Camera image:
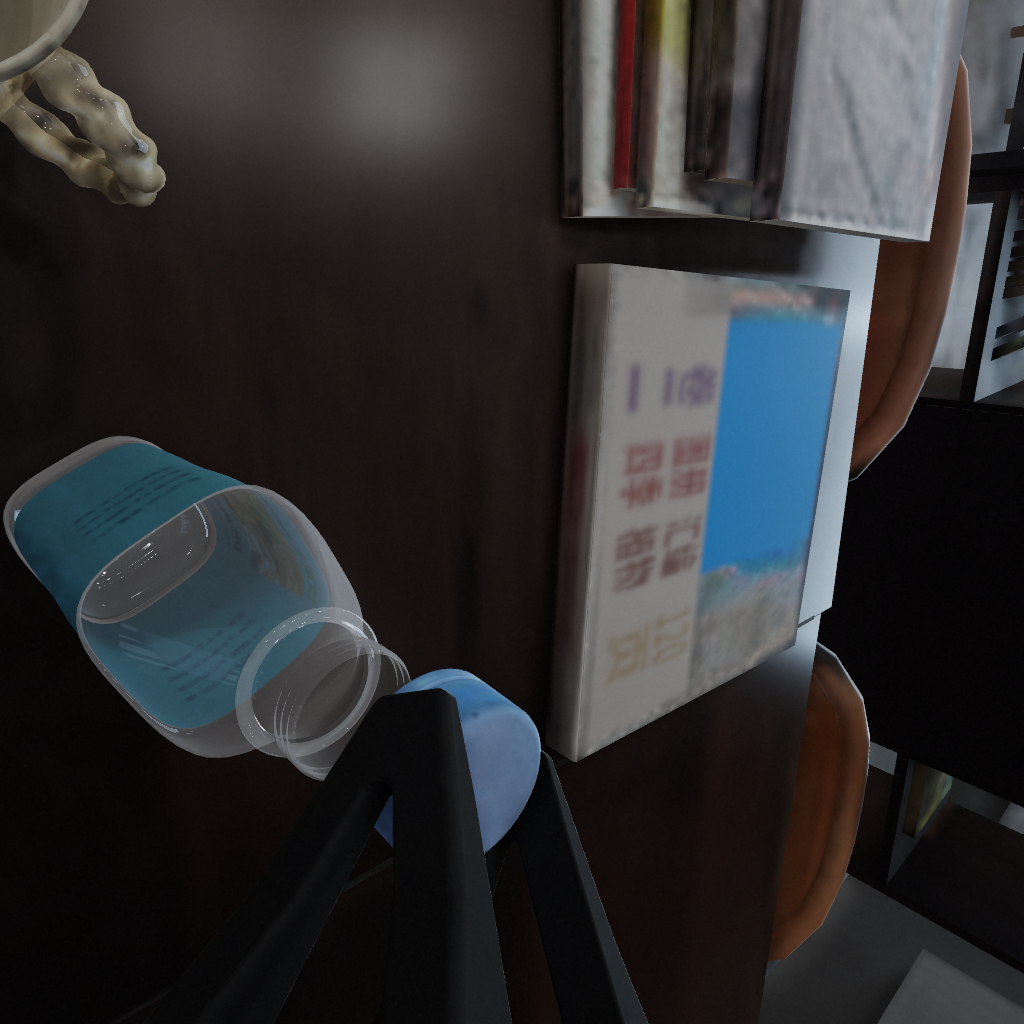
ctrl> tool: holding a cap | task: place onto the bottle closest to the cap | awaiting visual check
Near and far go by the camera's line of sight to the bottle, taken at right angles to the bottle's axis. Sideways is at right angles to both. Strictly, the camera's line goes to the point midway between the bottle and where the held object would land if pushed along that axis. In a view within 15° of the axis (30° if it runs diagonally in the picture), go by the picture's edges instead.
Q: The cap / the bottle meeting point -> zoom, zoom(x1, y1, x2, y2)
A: zoom(220, 520, 550, 850)
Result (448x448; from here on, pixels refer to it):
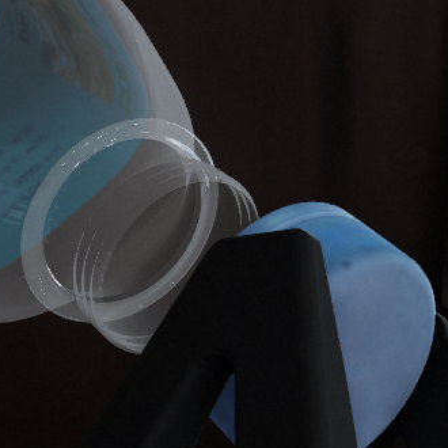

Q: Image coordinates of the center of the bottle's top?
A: (184, 265)

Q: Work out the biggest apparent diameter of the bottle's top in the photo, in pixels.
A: 204 px

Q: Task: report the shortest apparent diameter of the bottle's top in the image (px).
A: 141 px

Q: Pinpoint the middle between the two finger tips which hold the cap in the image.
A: (339, 277)

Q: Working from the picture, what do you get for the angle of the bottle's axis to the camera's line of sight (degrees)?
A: 43°

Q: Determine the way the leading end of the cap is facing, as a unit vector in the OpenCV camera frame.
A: [-0.65, -0.27, 0.71]

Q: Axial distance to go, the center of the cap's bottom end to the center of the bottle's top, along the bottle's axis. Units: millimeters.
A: 13.8 mm

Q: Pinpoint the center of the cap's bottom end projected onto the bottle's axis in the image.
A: (241, 310)

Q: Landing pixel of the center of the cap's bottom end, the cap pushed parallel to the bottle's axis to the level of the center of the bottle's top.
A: (220, 263)

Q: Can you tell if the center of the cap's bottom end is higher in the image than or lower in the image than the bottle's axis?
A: Higher

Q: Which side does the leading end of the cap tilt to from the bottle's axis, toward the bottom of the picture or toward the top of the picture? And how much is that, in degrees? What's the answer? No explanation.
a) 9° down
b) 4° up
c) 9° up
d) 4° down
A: b

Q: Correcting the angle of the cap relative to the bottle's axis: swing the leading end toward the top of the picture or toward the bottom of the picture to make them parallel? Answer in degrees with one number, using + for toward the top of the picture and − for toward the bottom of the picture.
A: -4

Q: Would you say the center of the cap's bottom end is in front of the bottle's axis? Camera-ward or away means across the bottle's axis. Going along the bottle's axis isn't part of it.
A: No

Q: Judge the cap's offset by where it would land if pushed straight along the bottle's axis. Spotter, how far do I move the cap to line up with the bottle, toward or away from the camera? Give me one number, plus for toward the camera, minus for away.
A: +5.3 mm
